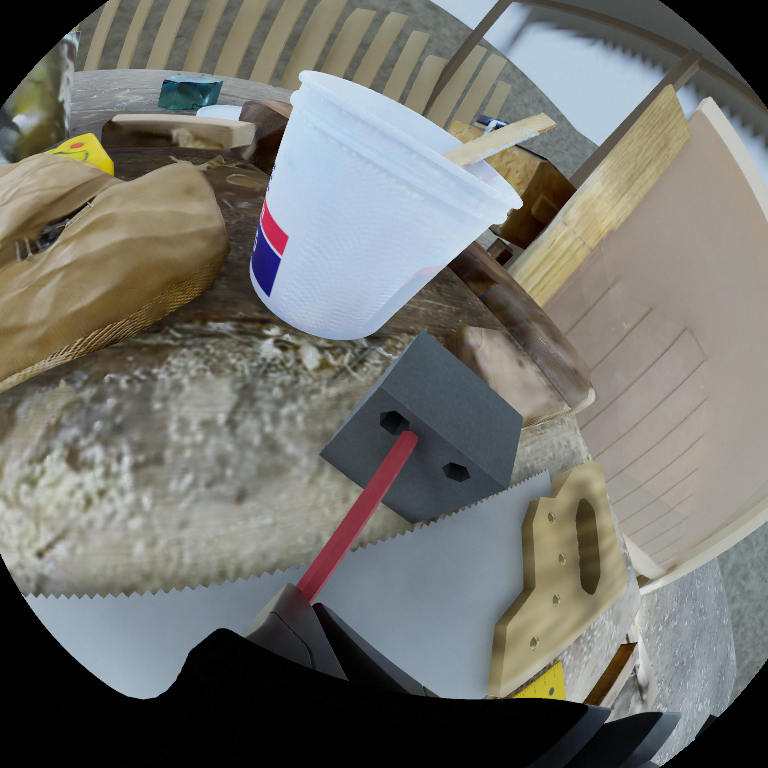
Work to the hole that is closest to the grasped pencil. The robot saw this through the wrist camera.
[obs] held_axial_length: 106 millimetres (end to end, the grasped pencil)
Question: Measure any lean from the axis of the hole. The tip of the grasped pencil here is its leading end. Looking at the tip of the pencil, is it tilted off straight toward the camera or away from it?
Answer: Toward
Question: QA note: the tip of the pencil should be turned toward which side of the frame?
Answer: Left
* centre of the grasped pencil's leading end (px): (410, 436)
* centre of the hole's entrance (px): (394, 423)
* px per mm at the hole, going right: 3.1
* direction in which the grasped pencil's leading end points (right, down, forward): [0.49, -0.62, 0.61]
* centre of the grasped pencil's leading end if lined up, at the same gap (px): (392, 426)
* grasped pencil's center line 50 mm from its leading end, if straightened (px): (329, 575)
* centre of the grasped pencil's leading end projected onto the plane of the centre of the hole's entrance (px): (412, 433)
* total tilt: 7°
